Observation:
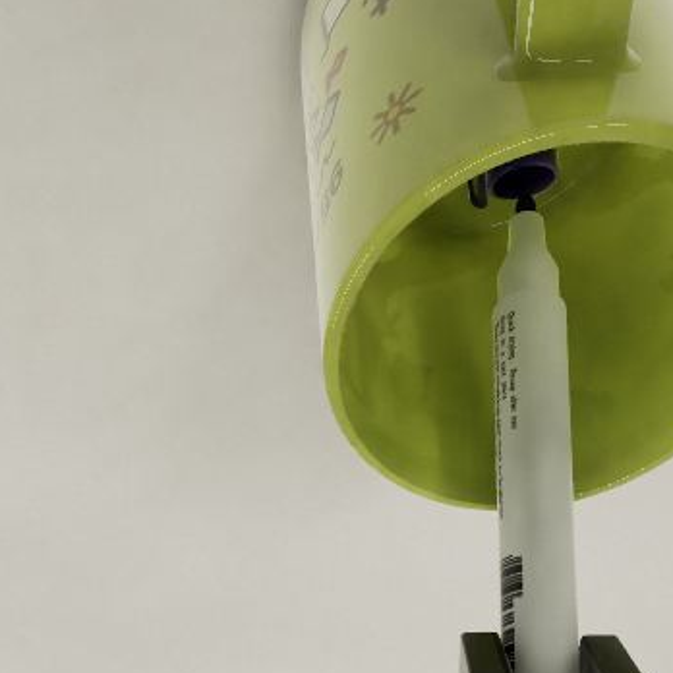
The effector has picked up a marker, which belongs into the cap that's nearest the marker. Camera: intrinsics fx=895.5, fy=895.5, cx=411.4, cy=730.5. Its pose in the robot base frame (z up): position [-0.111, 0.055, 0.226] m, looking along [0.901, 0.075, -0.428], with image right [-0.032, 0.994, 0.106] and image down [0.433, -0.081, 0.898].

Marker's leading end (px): (525, 192)
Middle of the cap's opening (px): (523, 182)
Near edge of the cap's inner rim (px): (521, 166)
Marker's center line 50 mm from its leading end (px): (532, 409)
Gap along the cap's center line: 2.1 mm
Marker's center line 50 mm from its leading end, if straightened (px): (553, 433)
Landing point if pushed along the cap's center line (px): (524, 182)
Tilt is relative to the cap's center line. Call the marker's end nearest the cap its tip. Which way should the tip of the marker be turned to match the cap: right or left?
Left
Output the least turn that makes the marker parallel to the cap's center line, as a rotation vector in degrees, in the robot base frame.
[-8, 15, 4]
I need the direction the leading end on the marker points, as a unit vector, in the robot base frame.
[-0.26, 0.09, -0.96]
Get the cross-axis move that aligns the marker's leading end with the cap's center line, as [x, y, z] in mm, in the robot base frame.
[0.2, 0.0, -0.1]
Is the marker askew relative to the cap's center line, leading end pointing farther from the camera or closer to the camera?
Farther
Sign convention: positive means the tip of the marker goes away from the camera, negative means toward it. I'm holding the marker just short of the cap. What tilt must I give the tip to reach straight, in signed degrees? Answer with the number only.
-17
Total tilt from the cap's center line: 17°
